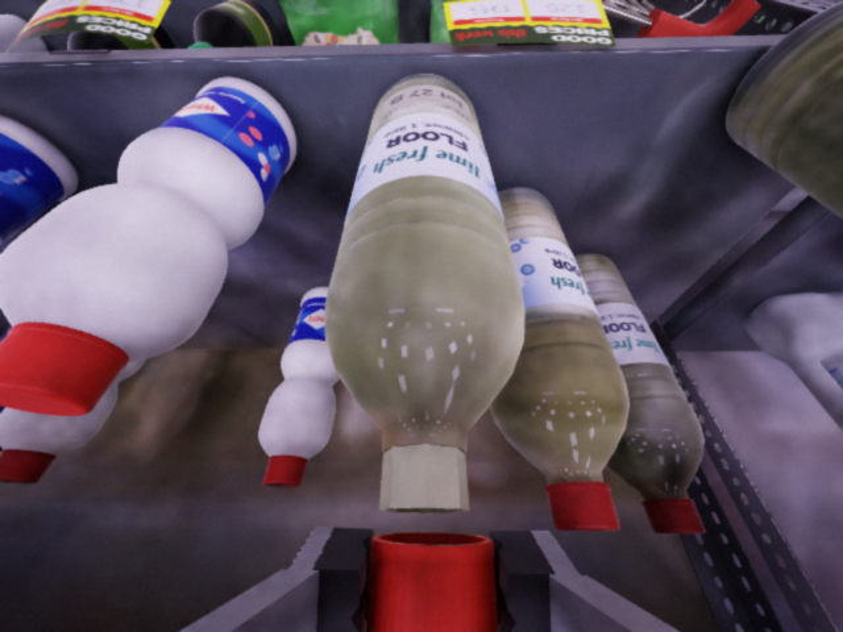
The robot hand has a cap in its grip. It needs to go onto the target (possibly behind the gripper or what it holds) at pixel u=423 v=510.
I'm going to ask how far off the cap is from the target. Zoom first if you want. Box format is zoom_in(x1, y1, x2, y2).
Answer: zoom_in(360, 432, 560, 632)
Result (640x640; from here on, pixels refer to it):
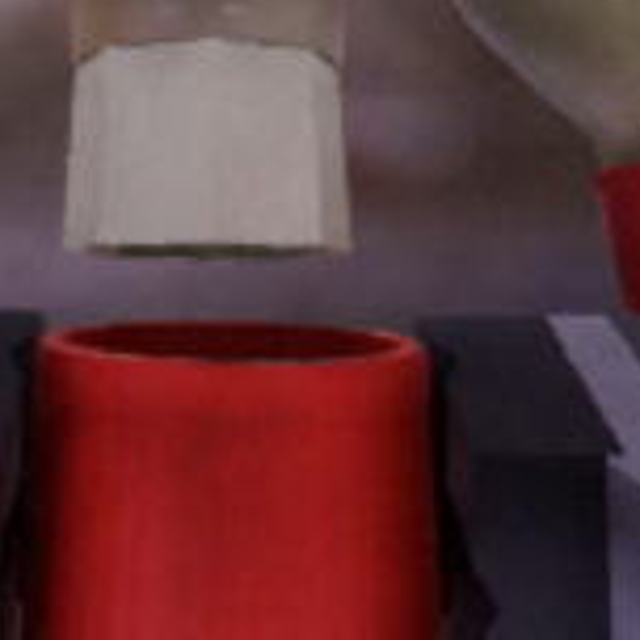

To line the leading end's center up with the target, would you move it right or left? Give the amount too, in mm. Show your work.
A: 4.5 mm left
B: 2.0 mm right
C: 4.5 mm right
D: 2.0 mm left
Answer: Leading end at (230, 338), target at (205, 252)
Gap along the axis ≈ 6.1 mm
Pushed straight on, it lands at (229, 247)
Its miss has a component of 23.7 px right
Scale that way ≈ 11.65 px/mm
Offset = 23.7 / 11.65 = 2.0 mm
So: D

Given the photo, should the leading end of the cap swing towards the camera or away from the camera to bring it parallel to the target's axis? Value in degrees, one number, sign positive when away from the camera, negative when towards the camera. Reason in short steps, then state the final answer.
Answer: If it were straight, the cap would be seen about 90° from end-on
It's seen about 95° from end-on
Its rear end leans 95 - 90 = 5° away from the camera, so its leading end points towards the camera
So: 5
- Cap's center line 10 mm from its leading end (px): (230, 507)
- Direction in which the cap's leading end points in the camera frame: [0.01, -0.85, 0.53]
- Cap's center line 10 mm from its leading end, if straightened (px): (232, 510)
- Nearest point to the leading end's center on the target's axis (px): (205, 338)
